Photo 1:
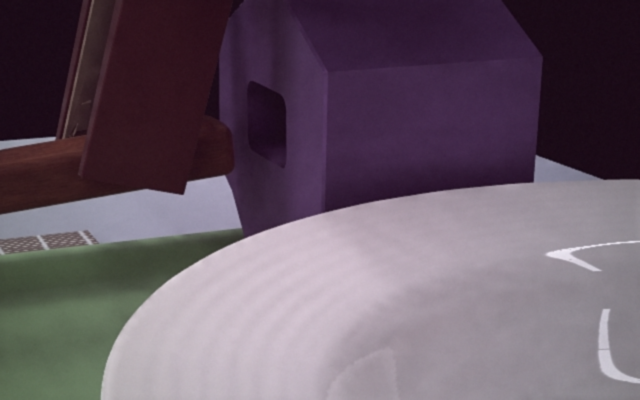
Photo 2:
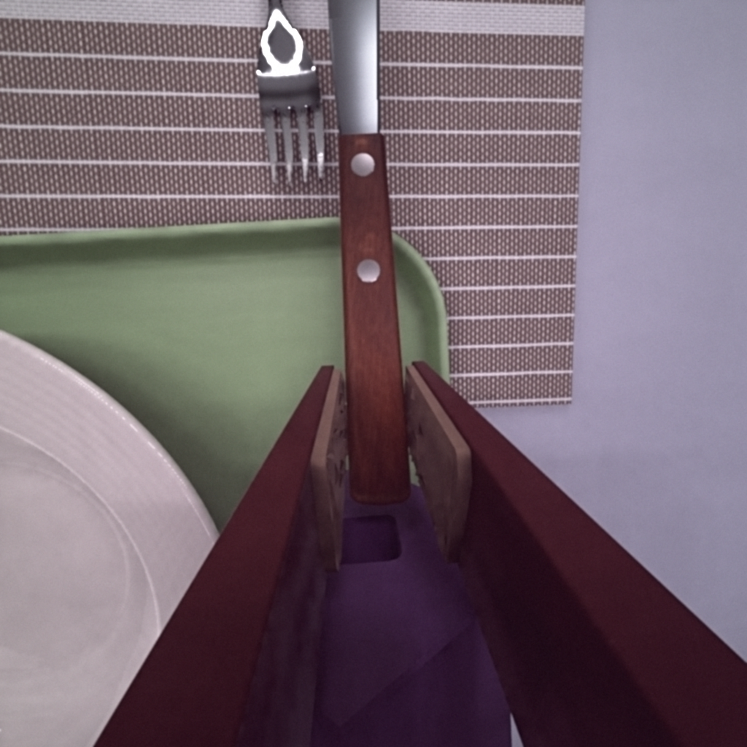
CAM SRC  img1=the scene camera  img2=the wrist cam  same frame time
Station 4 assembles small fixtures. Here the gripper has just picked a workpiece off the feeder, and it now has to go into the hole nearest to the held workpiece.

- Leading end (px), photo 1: x=228, y=142
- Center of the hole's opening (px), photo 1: x=266, y=123
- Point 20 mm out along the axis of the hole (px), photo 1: x=184, y=130
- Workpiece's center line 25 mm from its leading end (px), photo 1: x=126, y=160
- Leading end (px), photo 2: x=380, y=499
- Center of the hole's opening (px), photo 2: x=356, y=537
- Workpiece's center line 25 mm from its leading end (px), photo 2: x=376, y=411
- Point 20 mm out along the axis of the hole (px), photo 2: x=349, y=464
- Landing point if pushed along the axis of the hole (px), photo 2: x=382, y=521
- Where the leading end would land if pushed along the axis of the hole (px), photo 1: x=254, y=139

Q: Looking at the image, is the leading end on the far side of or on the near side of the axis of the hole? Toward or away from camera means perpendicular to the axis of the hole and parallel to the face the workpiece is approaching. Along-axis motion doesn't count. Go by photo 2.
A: Far side

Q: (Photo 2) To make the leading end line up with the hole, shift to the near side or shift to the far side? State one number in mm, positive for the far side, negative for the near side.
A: -5

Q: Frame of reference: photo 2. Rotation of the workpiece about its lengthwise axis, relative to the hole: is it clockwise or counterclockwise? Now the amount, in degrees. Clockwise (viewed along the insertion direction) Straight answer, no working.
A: 1° clockwise

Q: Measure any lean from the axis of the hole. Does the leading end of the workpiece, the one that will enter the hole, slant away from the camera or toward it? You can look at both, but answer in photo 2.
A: toward

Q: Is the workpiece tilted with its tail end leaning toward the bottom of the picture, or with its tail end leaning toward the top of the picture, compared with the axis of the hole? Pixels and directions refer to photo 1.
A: Down

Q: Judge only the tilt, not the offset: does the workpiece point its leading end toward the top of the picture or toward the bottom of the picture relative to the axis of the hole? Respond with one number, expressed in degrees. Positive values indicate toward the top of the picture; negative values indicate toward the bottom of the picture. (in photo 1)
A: 5
